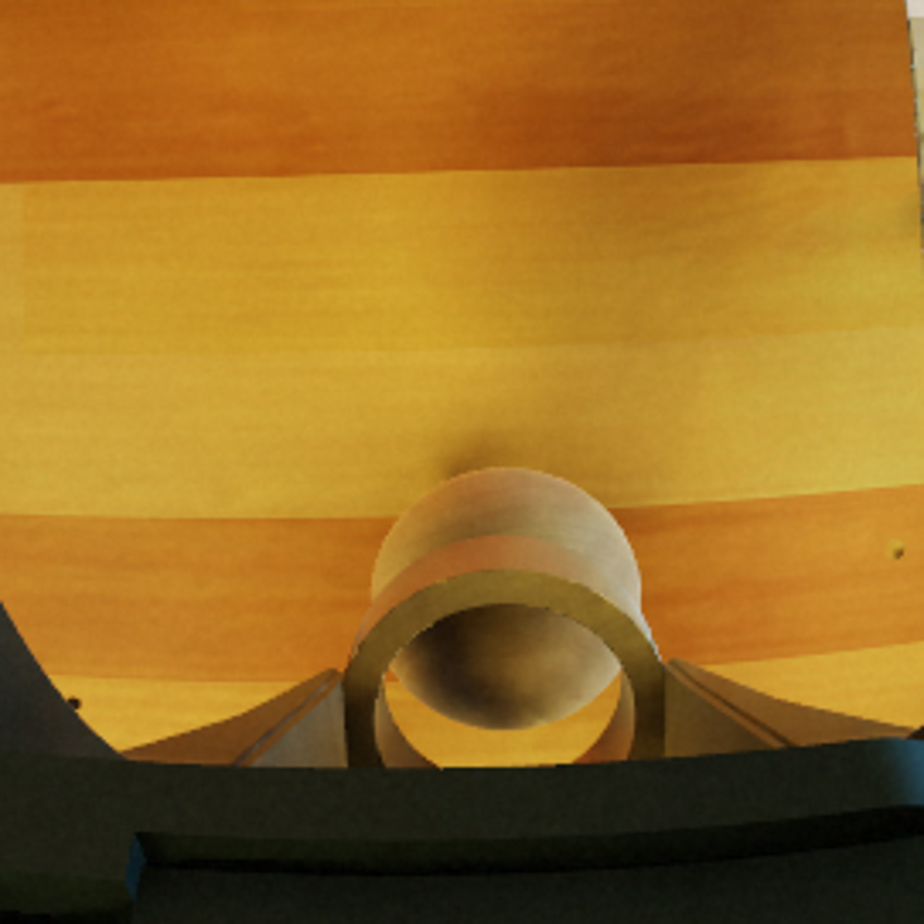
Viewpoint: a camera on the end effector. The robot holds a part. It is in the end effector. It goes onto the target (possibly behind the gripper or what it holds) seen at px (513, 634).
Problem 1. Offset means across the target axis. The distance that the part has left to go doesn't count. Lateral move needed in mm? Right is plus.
2.5 mm

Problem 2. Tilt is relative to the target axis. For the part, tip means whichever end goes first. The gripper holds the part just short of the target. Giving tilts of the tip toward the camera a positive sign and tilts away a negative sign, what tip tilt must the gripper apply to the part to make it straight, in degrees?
-3.9°

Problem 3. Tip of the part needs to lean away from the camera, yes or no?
Yes

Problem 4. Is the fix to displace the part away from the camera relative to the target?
No

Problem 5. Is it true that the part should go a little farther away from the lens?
No

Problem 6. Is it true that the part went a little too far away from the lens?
Yes
